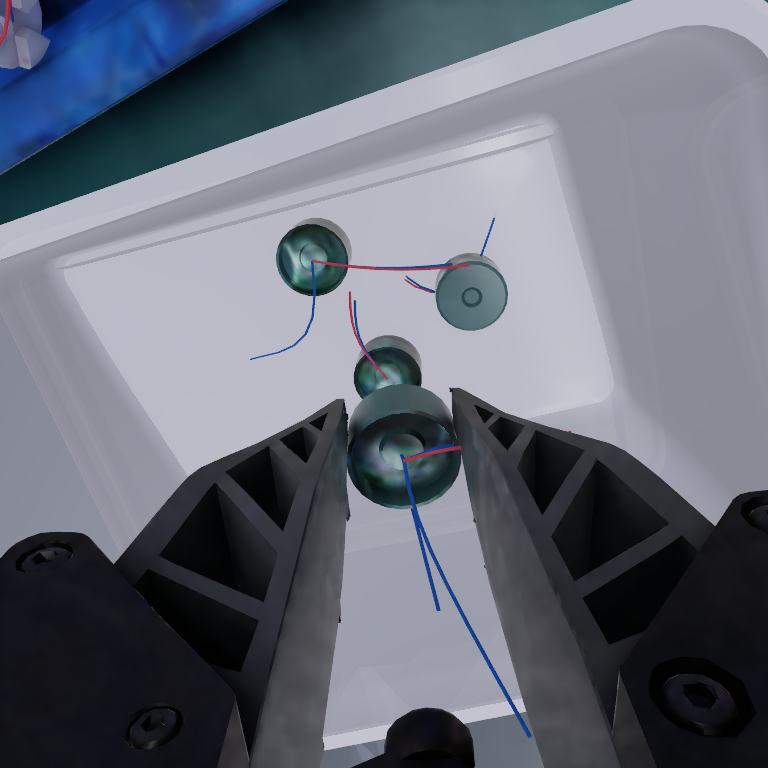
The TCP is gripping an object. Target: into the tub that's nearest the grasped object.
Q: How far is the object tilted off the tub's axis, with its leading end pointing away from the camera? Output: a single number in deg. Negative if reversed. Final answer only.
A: 0
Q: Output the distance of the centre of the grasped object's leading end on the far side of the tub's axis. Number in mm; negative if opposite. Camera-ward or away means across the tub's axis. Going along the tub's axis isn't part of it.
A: -12.5
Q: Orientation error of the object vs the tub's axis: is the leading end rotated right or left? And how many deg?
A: Left, 4°
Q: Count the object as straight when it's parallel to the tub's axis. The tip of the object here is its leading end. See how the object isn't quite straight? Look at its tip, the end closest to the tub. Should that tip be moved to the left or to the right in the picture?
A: Right
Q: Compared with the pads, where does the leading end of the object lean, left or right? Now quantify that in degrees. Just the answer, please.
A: 0°
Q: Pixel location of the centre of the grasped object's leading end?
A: (401, 430)
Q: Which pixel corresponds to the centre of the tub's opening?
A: (321, 473)
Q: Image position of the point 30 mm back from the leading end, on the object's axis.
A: (409, 527)
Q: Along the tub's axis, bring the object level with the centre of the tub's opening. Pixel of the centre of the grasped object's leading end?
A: (401, 427)
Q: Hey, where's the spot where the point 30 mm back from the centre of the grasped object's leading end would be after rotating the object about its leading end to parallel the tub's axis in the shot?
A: (395, 525)
